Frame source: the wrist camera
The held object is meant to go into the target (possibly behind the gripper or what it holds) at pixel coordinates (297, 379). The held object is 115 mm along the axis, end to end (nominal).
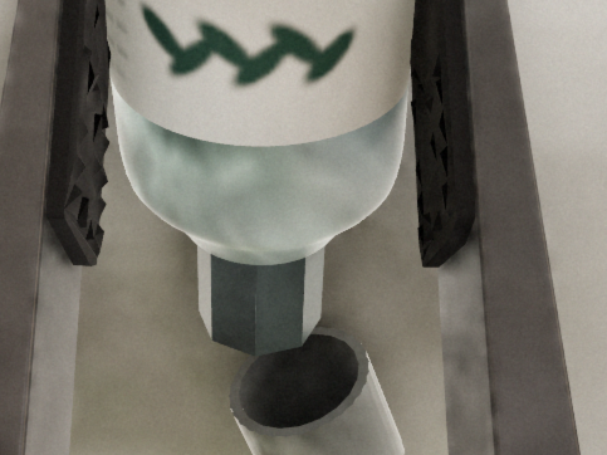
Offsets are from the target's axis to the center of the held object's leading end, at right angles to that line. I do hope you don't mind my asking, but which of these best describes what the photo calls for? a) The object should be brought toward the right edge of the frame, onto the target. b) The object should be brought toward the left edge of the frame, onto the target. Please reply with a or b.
a
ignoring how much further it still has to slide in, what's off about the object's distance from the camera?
it's too far
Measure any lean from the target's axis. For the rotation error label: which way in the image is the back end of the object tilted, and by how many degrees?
Right, 19°
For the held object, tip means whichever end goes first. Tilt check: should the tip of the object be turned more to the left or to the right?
right
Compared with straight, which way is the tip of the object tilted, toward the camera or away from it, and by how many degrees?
Away from the camera, 6°
